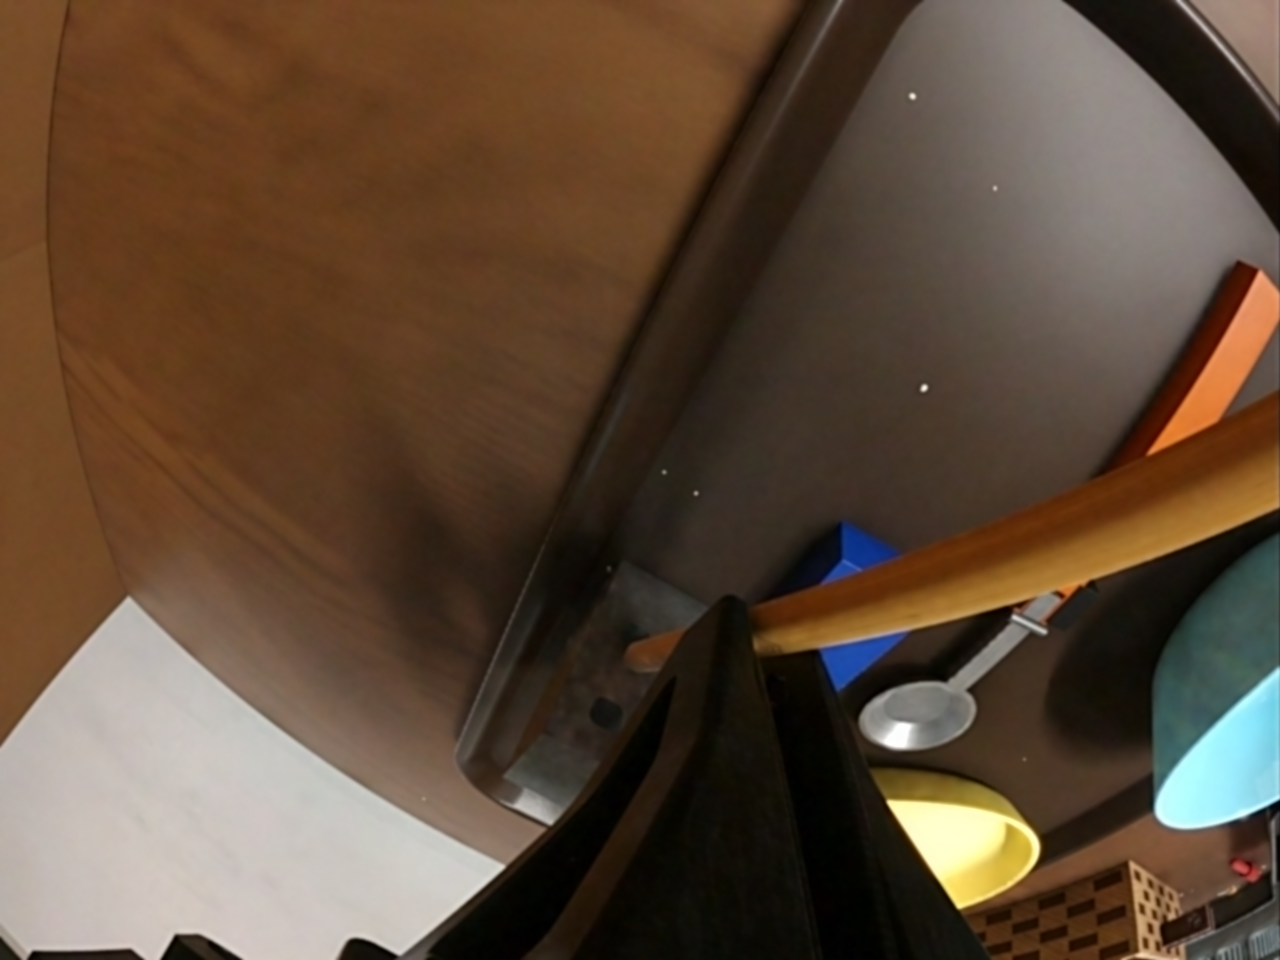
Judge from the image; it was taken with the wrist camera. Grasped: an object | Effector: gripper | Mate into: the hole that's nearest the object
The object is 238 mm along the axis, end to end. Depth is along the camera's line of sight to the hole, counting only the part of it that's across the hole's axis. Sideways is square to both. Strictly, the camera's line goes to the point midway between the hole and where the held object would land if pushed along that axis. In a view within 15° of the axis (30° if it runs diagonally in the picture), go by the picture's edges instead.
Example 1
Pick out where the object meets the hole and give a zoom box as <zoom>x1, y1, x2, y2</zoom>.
<zoom>550, 570, 720, 740</zoom>
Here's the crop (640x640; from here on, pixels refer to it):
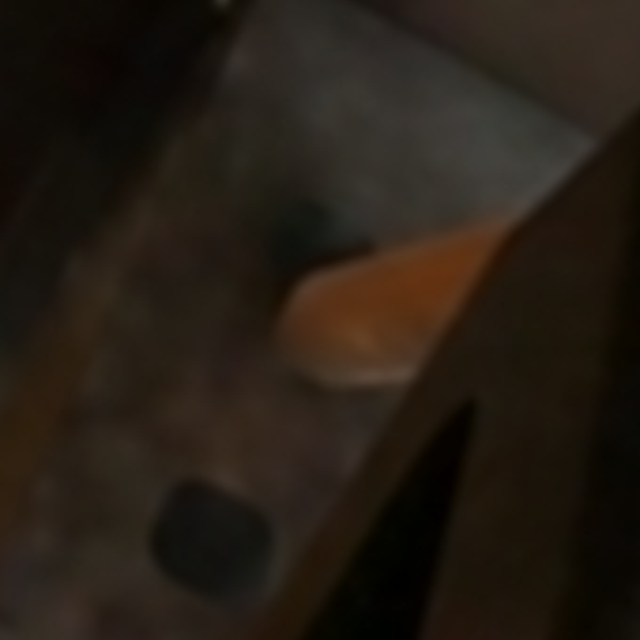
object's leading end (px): (325, 330)
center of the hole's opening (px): (322, 252)
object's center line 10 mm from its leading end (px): (371, 322)
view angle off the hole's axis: 40 degrees
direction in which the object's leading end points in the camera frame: [-0.29, 0.35, 0.89]
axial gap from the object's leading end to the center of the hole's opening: 2 mm
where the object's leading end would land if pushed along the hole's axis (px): (311, 345)
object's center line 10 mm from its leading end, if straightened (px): (392, 259)
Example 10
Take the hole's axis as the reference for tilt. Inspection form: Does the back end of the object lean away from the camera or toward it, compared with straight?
The back end leans 25° toward the camera.
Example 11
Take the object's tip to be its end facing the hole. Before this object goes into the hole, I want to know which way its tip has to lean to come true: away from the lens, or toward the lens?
Toward the lens
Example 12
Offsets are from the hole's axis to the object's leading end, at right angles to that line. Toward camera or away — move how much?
7 mm away from the camera.
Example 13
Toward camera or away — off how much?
7 mm toward the camera.
